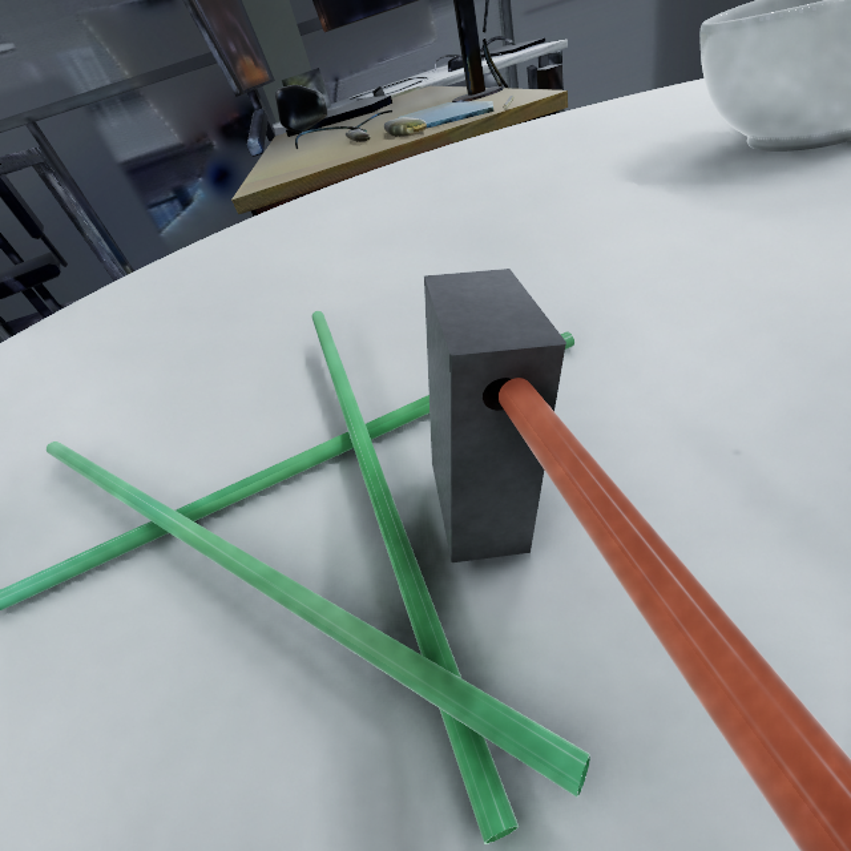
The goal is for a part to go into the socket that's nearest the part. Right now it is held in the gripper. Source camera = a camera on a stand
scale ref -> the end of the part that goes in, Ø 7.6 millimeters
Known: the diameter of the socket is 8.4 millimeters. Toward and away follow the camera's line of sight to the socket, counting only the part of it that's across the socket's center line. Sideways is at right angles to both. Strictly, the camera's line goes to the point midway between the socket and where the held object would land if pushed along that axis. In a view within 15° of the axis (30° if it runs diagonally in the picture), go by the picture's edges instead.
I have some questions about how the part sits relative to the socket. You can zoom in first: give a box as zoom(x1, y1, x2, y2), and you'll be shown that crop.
zoom(450, 360, 590, 500)
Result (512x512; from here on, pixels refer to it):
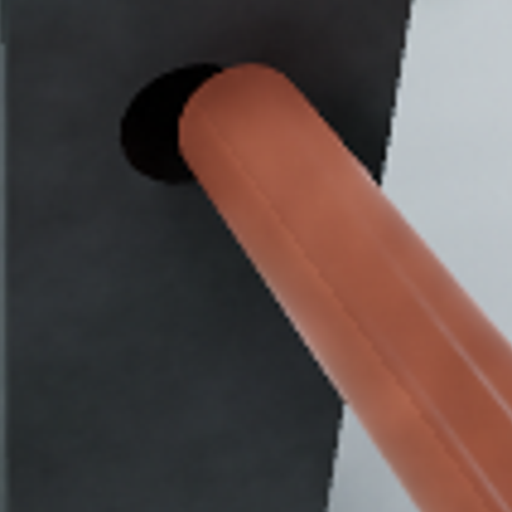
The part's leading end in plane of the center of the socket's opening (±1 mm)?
Yes
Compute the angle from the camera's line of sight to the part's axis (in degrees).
35 degrees
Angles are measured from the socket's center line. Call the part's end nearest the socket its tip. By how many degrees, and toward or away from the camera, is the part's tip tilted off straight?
5 degrees, away from the camera.
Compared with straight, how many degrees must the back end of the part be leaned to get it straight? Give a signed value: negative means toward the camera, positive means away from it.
+5°
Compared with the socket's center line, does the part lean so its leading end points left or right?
Left
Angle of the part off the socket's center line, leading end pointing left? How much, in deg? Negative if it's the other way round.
6
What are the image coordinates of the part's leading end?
x=239, y=124
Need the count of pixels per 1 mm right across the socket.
17.3
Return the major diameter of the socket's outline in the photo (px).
146 px
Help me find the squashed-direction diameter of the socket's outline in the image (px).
113 px
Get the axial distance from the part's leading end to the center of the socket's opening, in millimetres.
0.8 mm
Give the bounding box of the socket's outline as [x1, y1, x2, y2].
[119, 64, 260, 184]
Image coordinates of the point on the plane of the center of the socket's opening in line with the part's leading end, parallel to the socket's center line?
x=236, y=117
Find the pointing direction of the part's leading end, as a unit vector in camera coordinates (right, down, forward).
[-0.18, -0.51, 0.84]
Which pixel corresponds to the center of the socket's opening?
x=190, y=125
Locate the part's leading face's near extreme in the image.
x=216, y=74
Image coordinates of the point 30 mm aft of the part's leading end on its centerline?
x=481, y=443
